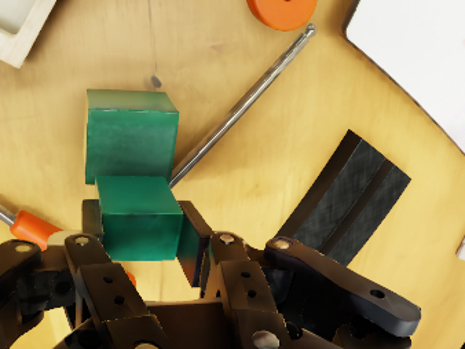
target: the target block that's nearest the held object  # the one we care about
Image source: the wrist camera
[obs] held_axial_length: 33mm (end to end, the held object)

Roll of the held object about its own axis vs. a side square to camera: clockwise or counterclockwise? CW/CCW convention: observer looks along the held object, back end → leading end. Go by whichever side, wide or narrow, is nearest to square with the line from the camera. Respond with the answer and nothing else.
clockwise
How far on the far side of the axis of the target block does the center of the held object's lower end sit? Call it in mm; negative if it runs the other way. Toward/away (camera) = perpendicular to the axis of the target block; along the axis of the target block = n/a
23.1
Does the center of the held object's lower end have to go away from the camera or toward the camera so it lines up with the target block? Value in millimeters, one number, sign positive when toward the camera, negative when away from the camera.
23.1
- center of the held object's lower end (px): (128, 197)
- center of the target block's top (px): (131, 150)
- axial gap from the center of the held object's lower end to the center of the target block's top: 0.4 mm
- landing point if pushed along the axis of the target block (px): (128, 197)
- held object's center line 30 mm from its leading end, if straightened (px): (136, 236)
